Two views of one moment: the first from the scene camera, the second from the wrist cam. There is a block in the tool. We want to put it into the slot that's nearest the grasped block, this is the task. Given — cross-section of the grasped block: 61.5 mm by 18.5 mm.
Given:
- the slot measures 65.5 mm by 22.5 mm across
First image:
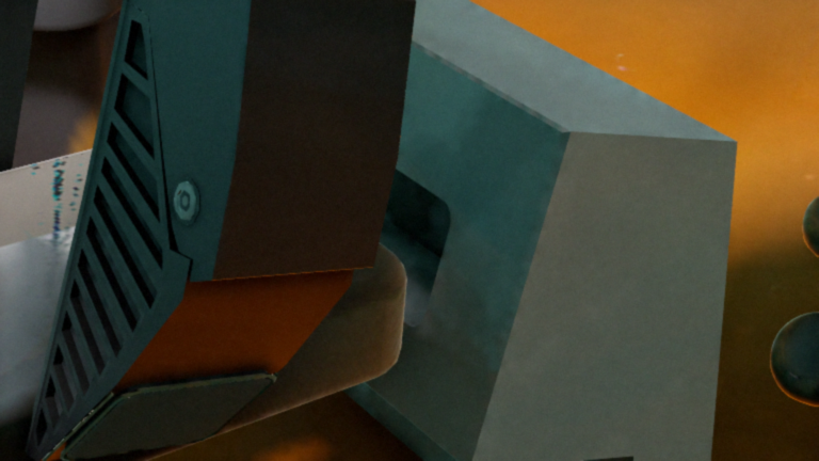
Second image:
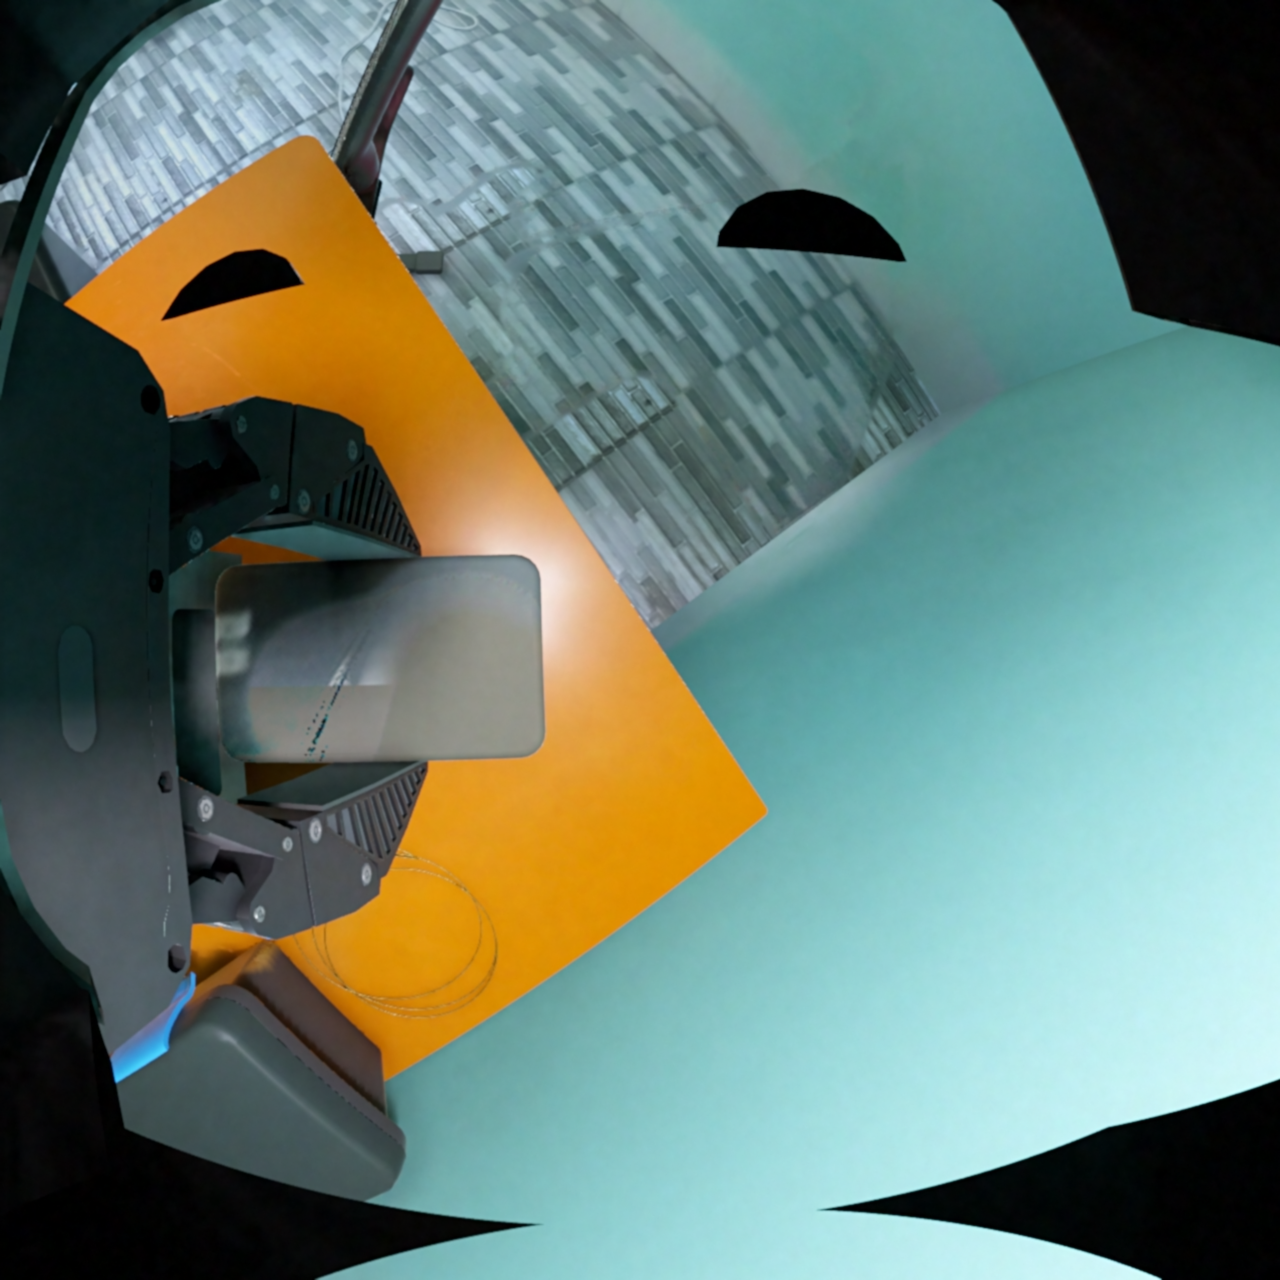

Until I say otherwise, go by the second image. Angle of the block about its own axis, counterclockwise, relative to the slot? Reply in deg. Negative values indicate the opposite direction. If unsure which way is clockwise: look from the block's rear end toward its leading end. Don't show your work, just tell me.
-3
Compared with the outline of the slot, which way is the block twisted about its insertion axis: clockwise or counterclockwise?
It's twisted clockwise.
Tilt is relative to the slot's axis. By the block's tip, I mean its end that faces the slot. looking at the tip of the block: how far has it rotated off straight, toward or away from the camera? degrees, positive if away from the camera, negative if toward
-15°
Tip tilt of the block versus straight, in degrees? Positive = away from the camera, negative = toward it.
-15°
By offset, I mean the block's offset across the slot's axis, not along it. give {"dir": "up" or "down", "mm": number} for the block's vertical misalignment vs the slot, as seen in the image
{"dir": "up", "mm": 15.3}
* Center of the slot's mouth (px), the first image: (330, 194)
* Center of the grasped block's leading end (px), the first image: (312, 233)
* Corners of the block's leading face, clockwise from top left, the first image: (226, 120), (415, 262), (407, 357), (223, 208)
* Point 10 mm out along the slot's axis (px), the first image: (283, 193)
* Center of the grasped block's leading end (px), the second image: (224, 663)
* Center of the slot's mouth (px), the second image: (195, 707)
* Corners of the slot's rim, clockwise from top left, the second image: (172, 608), (215, 609), (222, 795), (181, 810)
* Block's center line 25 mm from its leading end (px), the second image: (293, 662)
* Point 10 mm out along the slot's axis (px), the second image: (216, 710)
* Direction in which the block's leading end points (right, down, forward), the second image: [-0.98, 0.03, -0.19]
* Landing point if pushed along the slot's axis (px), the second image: (196, 661)
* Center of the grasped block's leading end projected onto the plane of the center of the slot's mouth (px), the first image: (377, 234)
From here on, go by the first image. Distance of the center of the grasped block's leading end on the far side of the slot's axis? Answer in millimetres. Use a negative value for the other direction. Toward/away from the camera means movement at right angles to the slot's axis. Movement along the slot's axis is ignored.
-13.8
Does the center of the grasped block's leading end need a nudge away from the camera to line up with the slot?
Yes
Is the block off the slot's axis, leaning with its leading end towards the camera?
Yes
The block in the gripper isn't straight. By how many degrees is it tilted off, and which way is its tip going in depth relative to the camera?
3°, tip toward the camera
